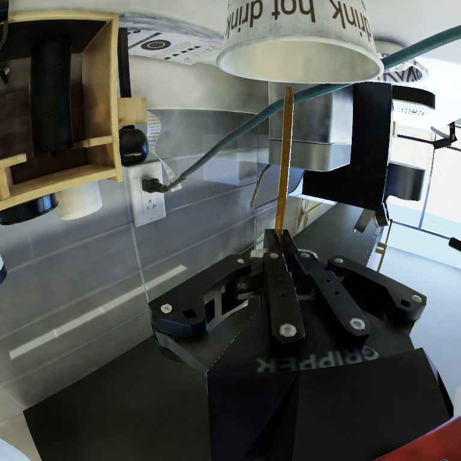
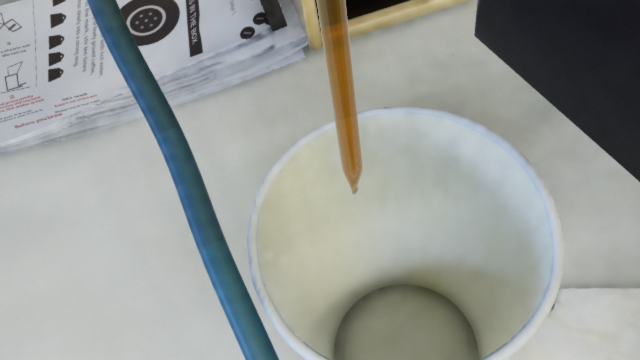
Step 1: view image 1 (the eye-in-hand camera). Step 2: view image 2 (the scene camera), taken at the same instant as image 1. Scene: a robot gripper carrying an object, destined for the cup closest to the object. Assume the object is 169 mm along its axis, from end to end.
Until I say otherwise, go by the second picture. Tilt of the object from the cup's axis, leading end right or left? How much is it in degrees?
0.5 degrees left

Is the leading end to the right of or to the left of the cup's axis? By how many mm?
11.0 mm left

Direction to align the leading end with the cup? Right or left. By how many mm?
11.0 mm right

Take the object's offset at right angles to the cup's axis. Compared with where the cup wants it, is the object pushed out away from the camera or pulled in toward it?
Pushed out

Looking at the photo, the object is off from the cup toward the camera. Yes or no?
No

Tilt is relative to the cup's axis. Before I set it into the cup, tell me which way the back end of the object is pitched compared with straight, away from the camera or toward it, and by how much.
Away from the camera by 2.0°

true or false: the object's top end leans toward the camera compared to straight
false
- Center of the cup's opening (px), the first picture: [300, 67]
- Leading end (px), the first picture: [289, 86]
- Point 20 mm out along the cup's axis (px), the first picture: [300, 101]
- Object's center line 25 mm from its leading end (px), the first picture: [287, 127]
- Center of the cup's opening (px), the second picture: [398, 227]
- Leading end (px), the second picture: [355, 188]
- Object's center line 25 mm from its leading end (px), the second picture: [347, 130]
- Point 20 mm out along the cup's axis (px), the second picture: [397, 189]
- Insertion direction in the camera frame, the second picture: [0.13, 0.55, 0.83]
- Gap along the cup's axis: 9.3 mm
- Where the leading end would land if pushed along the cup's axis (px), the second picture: [357, 205]
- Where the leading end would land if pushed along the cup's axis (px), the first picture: [289, 72]

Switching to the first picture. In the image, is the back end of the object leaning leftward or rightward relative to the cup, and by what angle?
Leftward, 2.1°

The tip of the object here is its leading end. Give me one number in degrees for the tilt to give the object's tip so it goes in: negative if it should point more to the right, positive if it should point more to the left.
+2.1°
